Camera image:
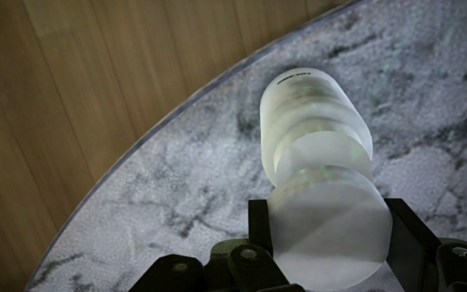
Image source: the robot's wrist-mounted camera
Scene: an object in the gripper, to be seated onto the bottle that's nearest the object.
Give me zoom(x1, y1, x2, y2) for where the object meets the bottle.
zoom(210, 52, 450, 292)
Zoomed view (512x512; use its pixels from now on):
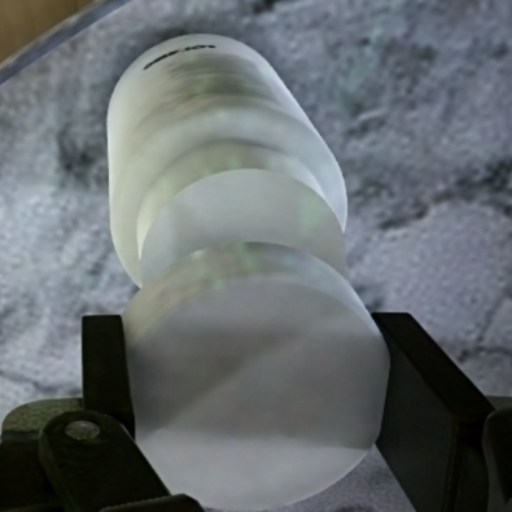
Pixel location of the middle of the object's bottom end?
[239, 360]
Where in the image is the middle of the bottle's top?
[242, 264]
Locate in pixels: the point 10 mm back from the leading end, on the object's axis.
[251, 390]
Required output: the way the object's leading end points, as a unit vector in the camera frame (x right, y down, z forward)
[0.00, -0.36, 0.93]
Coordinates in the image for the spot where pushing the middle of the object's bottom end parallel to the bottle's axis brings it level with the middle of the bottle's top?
[223, 297]
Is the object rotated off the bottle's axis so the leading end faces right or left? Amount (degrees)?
3° left
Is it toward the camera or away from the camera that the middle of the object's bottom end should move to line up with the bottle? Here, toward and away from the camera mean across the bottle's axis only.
Toward
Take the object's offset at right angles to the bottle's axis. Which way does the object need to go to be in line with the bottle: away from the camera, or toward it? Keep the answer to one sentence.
It needs to go toward the camera.
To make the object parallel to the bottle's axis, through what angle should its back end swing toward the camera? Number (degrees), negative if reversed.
-1
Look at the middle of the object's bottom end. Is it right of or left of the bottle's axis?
Left
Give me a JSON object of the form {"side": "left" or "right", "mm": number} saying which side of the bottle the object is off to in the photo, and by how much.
{"side": "left", "mm": 5.5}
